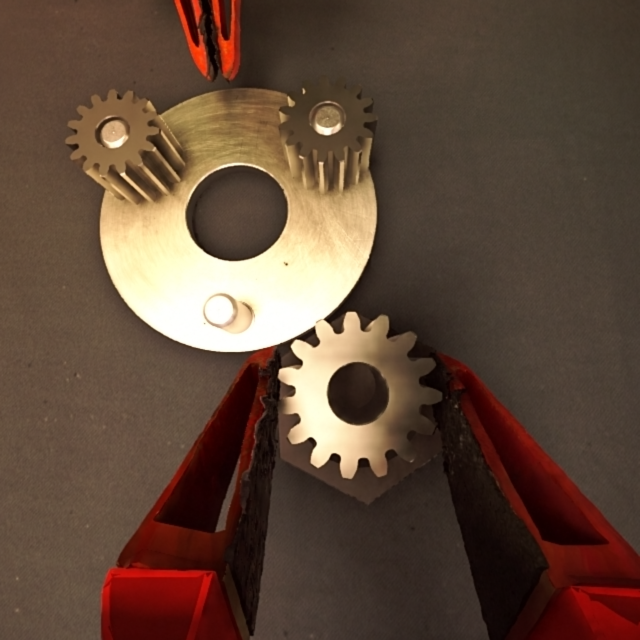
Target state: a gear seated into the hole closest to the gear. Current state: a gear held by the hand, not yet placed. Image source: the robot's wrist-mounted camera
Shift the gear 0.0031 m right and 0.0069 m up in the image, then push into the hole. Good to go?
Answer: Not yet. That move goes the wrong way. Tilt the gear's back end 3° up in the image, pivoting on its leading end. Move the gear 0.0031 m right and 0.0069 m down in the image. Then push it straight in.
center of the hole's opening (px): (358, 403)
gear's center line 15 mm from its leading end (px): (355, 389)
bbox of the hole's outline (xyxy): [298, 341, 421, 467]
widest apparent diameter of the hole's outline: 127 px
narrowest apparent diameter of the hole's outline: 122 px
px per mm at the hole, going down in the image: 2.9
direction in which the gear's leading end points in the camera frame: [0.04, 0.10, 0.99]
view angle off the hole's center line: 7°
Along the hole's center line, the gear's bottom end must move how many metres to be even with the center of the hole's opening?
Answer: Unclear when looking along the axis: about 0.0090 to 0.0230 m. A look from the side would help.
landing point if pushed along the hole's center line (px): (350, 383)
